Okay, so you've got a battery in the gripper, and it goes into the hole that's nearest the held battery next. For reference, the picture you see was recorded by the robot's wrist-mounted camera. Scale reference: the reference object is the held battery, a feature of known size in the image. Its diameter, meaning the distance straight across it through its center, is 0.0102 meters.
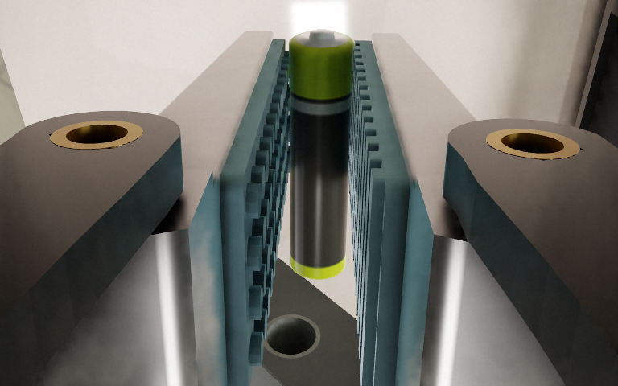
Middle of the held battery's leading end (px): [317, 265]
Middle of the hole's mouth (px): [291, 335]
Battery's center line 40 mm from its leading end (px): [321, 59]
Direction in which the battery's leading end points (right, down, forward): [-0.01, 0.86, 0.51]
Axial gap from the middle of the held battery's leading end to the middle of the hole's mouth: 29 mm
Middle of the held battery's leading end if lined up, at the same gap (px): [288, 233]
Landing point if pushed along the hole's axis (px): [317, 368]
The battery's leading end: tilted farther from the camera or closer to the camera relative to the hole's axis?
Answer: Closer
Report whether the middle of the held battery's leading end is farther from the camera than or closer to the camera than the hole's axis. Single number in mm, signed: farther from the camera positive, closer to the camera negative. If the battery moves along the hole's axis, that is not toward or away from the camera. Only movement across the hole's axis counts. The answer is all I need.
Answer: -9
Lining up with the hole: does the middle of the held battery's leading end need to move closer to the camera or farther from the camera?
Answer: Farther
